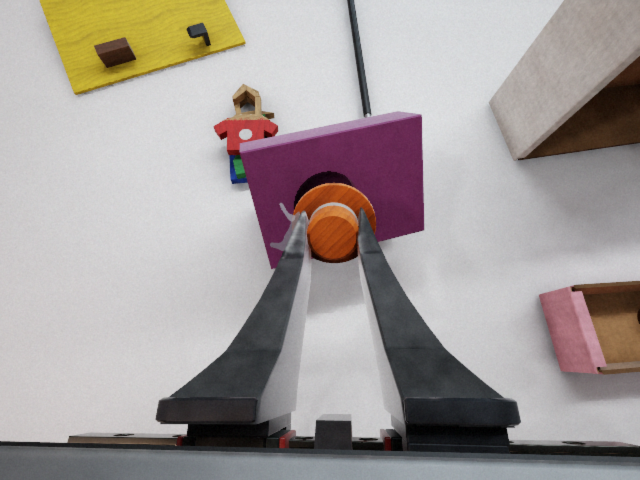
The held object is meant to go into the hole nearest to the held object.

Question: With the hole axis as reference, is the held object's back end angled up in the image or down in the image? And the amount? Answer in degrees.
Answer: up, 1°
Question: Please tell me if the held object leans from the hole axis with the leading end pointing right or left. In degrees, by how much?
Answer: right, 16°
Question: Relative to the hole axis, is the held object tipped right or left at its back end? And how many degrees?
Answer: left, 16°
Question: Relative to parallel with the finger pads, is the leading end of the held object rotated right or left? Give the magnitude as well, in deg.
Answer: 0°
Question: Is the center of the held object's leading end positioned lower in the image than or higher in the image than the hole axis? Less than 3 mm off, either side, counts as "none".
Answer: higher
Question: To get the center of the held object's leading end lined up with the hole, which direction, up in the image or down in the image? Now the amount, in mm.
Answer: down, 5 mm
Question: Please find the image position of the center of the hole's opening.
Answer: (327, 204)
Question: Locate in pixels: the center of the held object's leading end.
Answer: (333, 223)
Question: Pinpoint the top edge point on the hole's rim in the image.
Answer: (327, 171)
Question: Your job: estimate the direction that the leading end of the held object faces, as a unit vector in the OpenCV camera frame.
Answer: [0.06, -0.40, 0.92]
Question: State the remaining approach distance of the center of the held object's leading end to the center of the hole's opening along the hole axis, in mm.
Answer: 39 mm
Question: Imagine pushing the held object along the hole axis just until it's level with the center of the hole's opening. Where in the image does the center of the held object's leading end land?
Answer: (315, 197)
